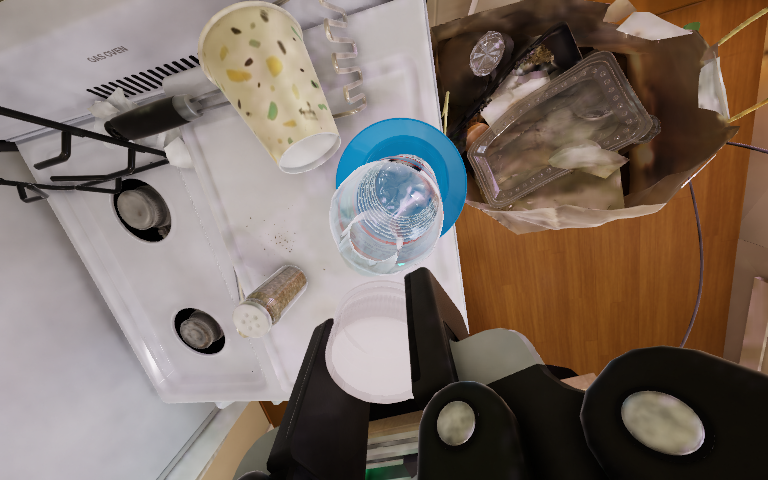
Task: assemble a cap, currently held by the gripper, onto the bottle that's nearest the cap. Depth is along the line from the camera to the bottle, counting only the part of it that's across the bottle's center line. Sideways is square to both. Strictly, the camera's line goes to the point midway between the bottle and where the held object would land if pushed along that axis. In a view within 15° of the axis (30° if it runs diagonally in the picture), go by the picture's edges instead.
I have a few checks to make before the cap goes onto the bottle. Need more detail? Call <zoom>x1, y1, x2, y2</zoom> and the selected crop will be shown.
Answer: <zoom>290, 150, 550, 410</zoom>
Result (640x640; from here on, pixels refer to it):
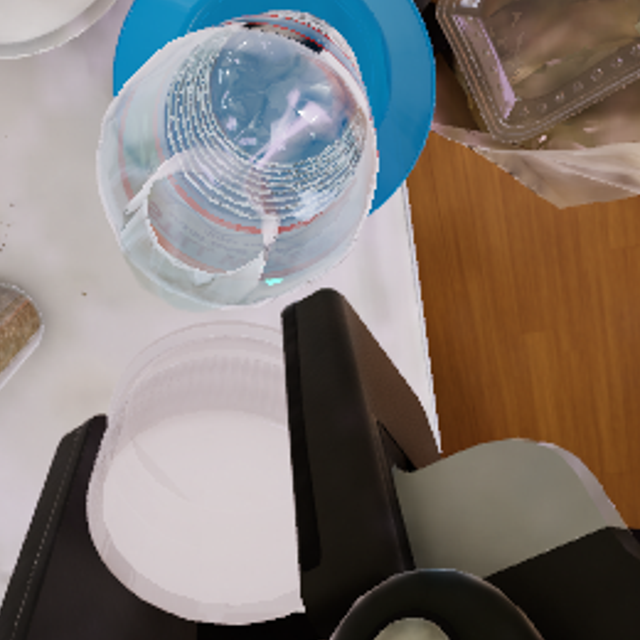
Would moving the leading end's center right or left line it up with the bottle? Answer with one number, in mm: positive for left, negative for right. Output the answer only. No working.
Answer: 14.1
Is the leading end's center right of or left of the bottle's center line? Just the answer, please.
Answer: Right
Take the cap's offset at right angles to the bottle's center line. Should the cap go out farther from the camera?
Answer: No
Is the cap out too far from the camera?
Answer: Yes
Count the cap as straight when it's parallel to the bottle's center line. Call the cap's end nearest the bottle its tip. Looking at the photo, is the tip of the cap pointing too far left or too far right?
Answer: It's pointing too far left.
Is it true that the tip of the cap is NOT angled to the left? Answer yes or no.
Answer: no
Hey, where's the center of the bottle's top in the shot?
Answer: (192,244)
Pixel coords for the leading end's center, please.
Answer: (231,428)
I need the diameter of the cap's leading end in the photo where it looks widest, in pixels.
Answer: 246
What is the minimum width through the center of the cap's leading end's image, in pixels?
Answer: 204
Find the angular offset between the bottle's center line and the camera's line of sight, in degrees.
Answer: 24.3
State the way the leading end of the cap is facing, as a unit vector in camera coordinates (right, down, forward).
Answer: [0.06, -0.35, 0.93]
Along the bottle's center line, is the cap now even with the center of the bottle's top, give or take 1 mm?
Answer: No
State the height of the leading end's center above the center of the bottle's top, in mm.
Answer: 35.6
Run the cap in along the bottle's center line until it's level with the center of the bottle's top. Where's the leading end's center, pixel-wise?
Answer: (265,296)
